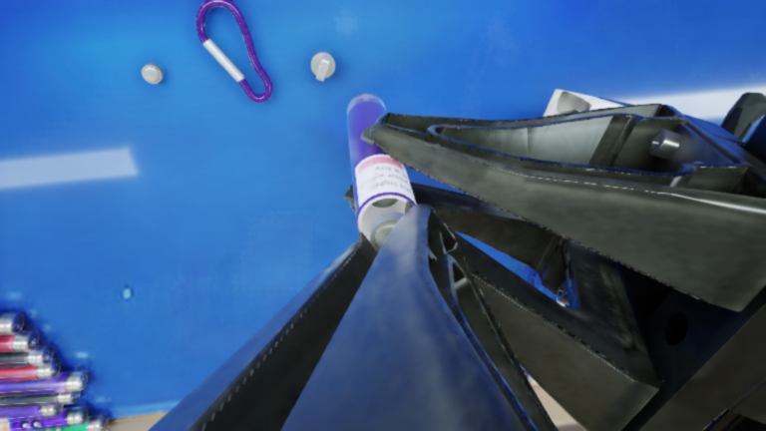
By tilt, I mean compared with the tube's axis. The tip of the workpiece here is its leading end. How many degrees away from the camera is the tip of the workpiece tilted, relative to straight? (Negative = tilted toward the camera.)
8°
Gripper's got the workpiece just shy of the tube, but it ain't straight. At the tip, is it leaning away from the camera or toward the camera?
Away
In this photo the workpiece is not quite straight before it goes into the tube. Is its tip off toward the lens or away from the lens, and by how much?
Away from the lens, 8°
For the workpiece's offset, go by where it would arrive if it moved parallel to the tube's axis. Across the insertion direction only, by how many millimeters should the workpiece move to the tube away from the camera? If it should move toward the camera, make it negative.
+1.6 mm
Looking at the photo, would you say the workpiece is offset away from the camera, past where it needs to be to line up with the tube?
No
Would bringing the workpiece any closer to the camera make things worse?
Yes
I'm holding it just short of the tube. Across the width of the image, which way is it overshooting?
To the right.
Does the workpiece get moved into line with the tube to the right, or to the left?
left
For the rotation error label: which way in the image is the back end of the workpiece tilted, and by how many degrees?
Left, 11°
